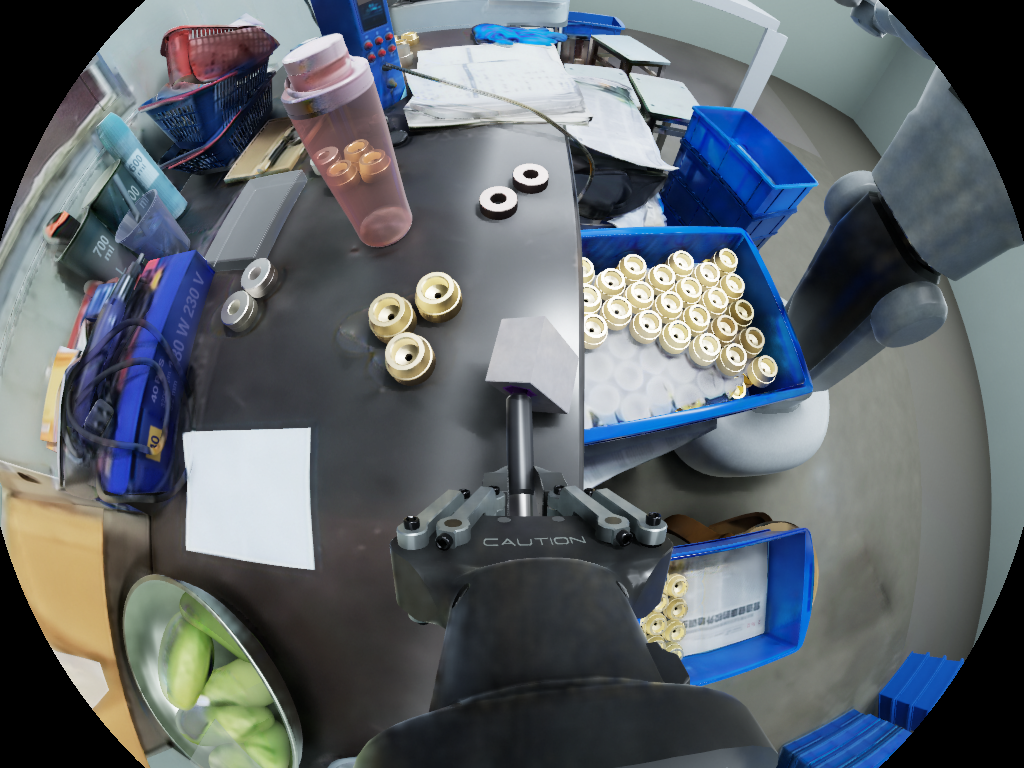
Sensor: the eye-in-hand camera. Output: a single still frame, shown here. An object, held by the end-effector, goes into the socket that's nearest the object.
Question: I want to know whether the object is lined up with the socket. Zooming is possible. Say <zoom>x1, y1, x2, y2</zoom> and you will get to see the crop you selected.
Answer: <zoom>460, 360, 590, 490</zoom>
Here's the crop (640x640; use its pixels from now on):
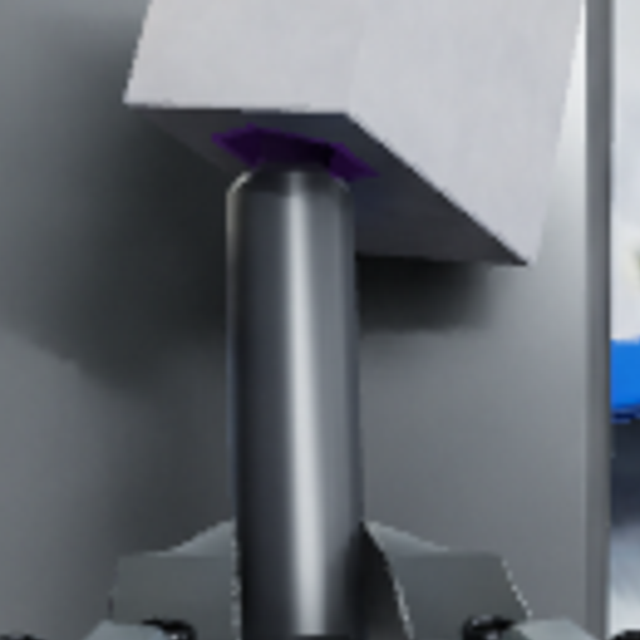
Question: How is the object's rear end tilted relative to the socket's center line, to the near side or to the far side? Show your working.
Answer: If it were straight, the object would be seen about 75° from end-on
It's seen about 66° from end-on
Its rear end leans 75 - 66 = 9° to the near side, so its leading end points to the far side
Answer: Near side
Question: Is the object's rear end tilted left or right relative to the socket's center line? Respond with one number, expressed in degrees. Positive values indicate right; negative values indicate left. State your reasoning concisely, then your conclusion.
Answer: Leading end at (289, 179)
50 mm back along its center line: (297, 542)
If it were straight, that would be at (204, 541)
The difference has a component of 89.1 px right
At about 7.83 px/mm, that's 89.1 / 7.83 = 11.4 mm
Its rear end leans asin(11.4 / 50) = 13° that way, so its leading end points left
Answer: 13
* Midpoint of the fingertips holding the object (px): (297, 544)
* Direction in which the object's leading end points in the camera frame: [-0.01, -0.90, 0.44]
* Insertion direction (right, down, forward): [0.22, -0.93, 0.29]
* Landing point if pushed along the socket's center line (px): (293, 160)
